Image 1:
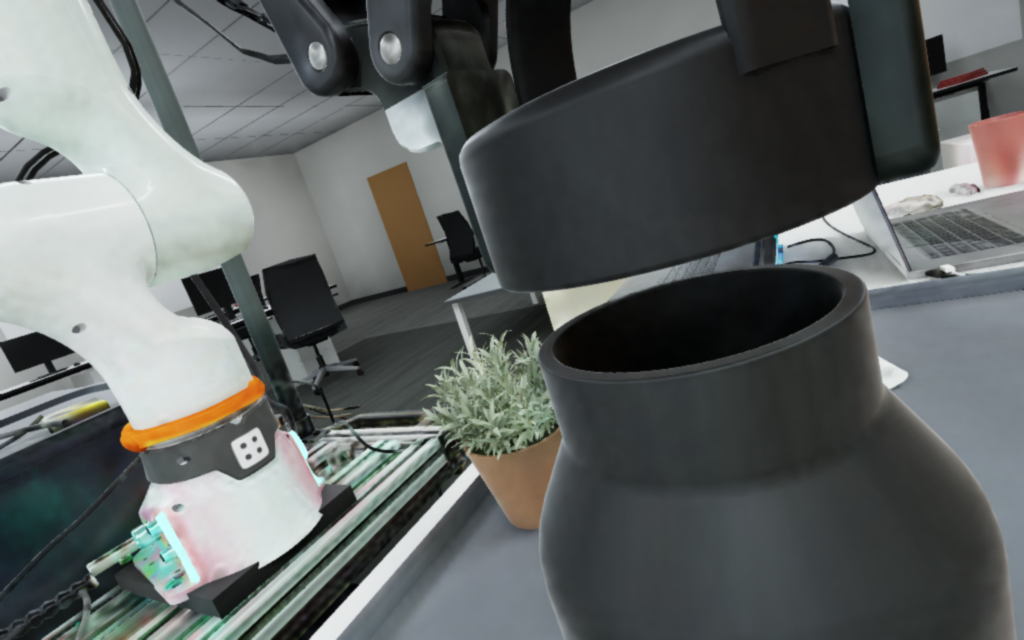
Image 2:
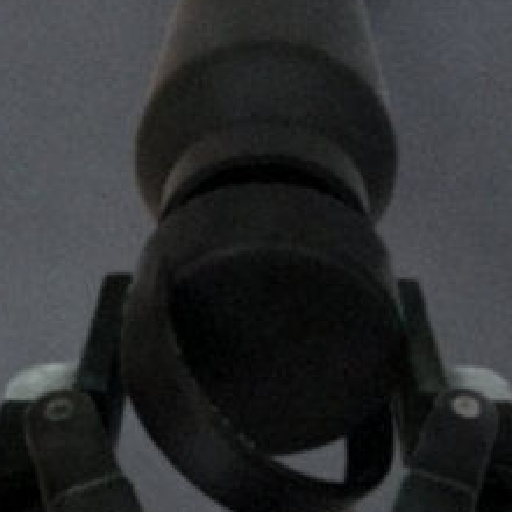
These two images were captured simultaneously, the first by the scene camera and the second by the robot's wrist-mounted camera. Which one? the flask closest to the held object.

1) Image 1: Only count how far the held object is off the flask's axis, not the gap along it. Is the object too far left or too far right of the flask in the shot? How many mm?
Right, 0.7 mm
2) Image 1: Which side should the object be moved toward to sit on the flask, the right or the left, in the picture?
left
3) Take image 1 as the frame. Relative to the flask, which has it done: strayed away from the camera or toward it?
away
